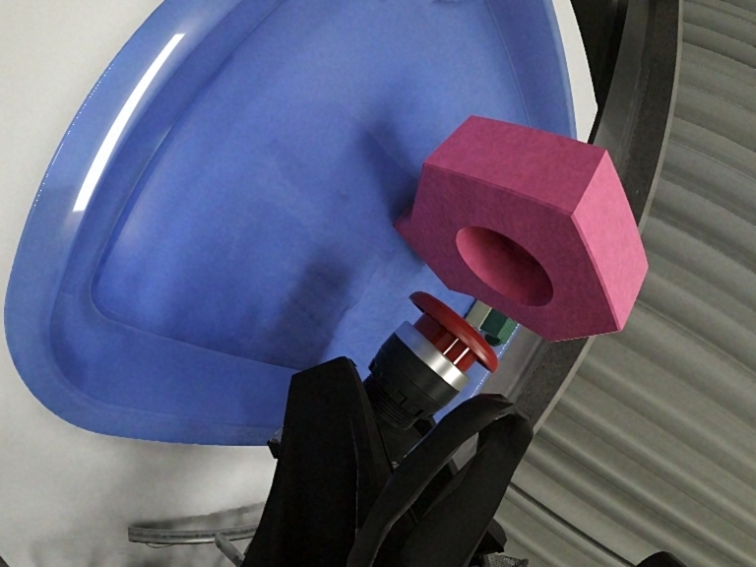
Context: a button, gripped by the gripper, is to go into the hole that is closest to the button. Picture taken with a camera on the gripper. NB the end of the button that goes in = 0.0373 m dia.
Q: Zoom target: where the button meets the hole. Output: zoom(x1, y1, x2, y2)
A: zoom(280, 160, 660, 540)
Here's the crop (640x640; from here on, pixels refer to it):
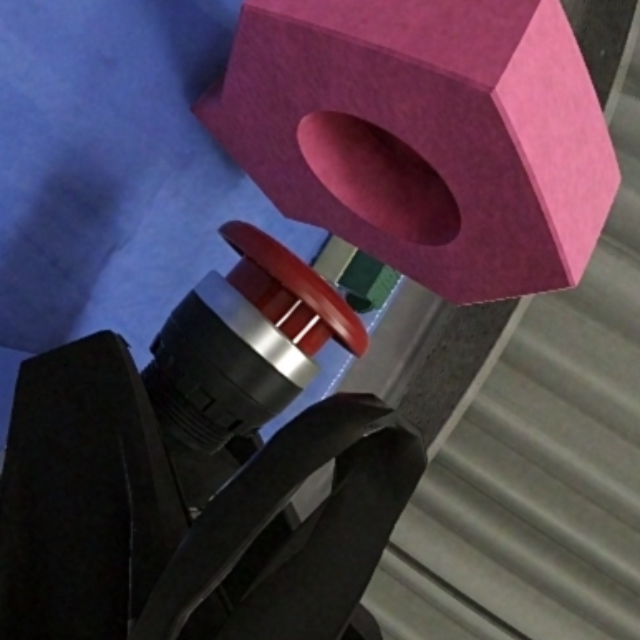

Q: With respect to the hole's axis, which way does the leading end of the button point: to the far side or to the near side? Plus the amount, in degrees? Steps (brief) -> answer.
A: If it were straight, the button would be seen about 75° from end-on
It's seen about 84° from end-on
Its tail end leans 84 - 75 = 9° to the far side, so its leading end points to the near side
Answer: 9° to the near side

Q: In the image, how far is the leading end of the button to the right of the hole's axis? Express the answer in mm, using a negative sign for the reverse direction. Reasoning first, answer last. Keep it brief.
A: Leading end at (309, 271), hole at (376, 183)
Gap along the axis ≈ 23.3 mm
Pushed straight in, it lands at (375, 182)
Its miss has a component of 1.2 px left
Scale that way ≈ 4.84 px/mm
Offset = 1.2 / 4.84 = 0.2 mm
Answer: -0.2

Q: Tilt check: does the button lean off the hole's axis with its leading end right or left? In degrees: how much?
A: 4° right
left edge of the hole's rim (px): (298, 126)
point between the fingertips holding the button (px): (139, 374)
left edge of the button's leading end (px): (250, 218)
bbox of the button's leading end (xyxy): [250, 216, 370, 324]
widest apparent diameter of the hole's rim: 194 px
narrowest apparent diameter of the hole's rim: 86 px
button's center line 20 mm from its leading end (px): (239, 348)
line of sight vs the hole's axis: 64°
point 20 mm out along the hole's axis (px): (320, 258)
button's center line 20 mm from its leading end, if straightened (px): (245, 353)
